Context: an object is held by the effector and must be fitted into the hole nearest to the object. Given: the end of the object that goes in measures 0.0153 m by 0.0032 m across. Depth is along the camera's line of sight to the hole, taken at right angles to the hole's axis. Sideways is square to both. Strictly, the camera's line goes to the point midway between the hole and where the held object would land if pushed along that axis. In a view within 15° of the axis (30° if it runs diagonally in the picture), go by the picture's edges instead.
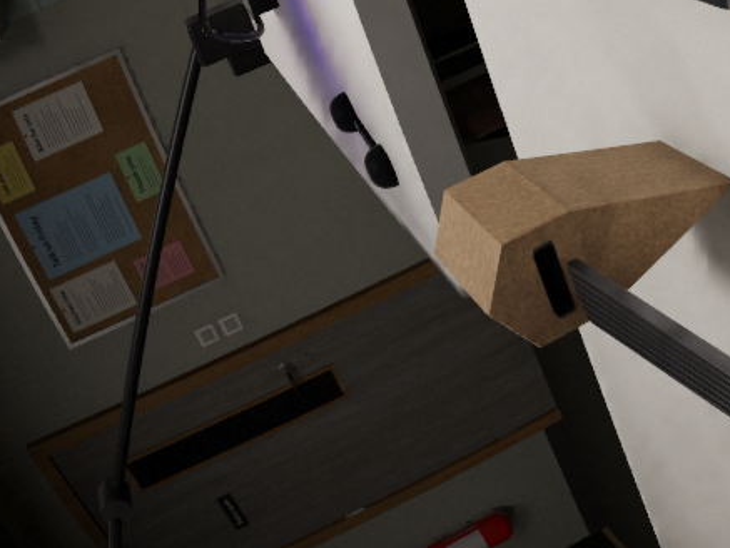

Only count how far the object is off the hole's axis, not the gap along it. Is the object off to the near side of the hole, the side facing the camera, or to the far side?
far
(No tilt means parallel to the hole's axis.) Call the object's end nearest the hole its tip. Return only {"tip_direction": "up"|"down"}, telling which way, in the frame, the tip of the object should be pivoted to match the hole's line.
{"tip_direction": "up"}
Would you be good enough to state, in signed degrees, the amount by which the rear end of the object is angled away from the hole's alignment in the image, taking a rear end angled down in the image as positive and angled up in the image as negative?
-4°
